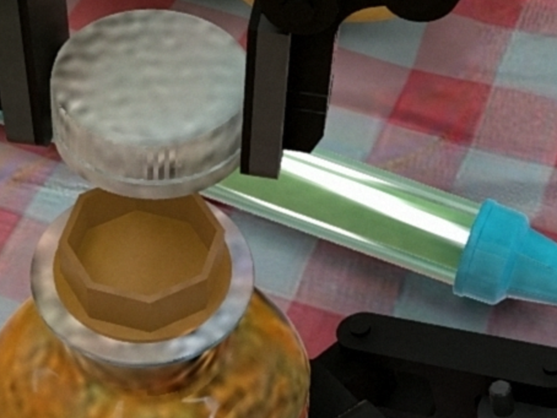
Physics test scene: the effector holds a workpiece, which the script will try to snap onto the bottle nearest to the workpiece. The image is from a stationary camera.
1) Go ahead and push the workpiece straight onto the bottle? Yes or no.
No. Tilt the workpiece's upper end 4.8° toward the camera, pivoting on its leading end. Move the workpiece 2.5 mm left and 10.8 mm toward the camera. Then slide it straight on.
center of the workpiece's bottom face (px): [153, 128]
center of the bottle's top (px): [142, 235]
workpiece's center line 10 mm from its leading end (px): [153, 86]
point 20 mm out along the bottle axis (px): [140, 164]
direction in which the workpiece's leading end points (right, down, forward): [-0.08, 0.64, 0.76]
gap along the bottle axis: 17.2 mm
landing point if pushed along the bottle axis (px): [154, 189]
